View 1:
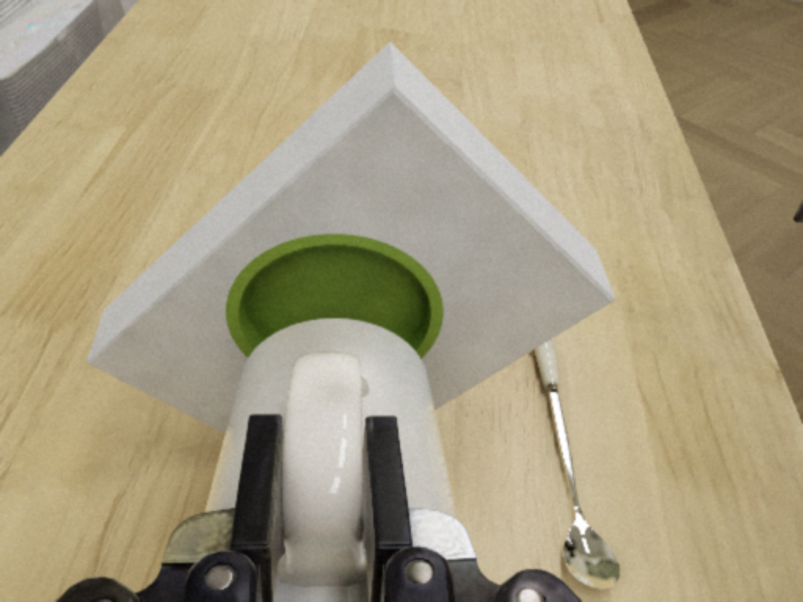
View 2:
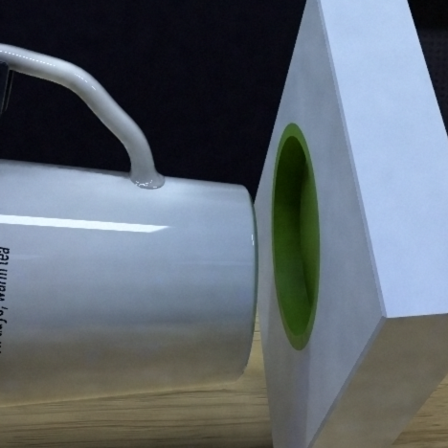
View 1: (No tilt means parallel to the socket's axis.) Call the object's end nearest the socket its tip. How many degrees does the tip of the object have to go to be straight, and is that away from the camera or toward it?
4°, toward the camera
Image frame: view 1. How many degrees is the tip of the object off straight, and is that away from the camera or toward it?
4°, away from the camera
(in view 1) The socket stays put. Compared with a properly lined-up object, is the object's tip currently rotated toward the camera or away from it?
The tip is rotated 4° away from the camera.
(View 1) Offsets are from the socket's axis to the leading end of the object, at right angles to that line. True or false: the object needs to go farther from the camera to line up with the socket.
False
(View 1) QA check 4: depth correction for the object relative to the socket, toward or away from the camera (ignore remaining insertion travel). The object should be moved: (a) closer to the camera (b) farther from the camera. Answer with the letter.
a
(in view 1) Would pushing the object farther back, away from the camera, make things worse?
Yes
